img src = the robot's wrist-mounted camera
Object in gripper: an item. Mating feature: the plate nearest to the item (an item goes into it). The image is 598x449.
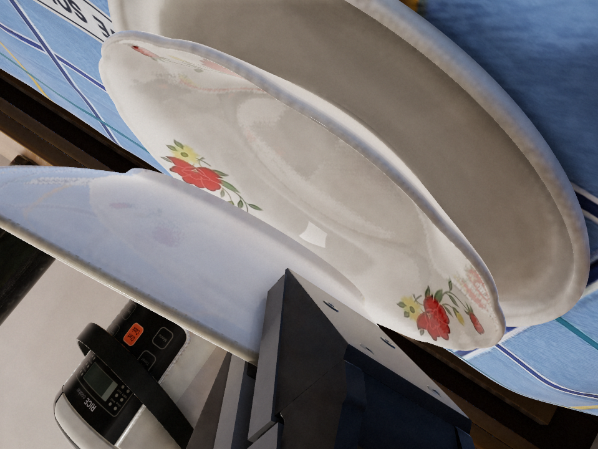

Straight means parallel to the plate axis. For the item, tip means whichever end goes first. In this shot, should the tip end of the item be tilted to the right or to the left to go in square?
It should be tilted to the right.
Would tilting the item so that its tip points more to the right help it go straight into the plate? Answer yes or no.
yes
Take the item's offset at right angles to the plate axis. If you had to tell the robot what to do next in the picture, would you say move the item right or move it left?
I'd say move it right.
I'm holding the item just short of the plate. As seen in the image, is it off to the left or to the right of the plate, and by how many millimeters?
To the left, 7.4 mm
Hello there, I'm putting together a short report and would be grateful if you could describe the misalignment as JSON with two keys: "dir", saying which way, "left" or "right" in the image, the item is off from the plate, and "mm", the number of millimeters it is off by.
{"dir": "left", "mm": 7.4}
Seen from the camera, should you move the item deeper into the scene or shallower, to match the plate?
Deeper
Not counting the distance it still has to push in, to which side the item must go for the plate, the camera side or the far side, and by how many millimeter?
To the far side, 15.8 mm.
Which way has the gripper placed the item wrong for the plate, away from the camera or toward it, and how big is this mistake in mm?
Toward the camera, 15.8 mm.
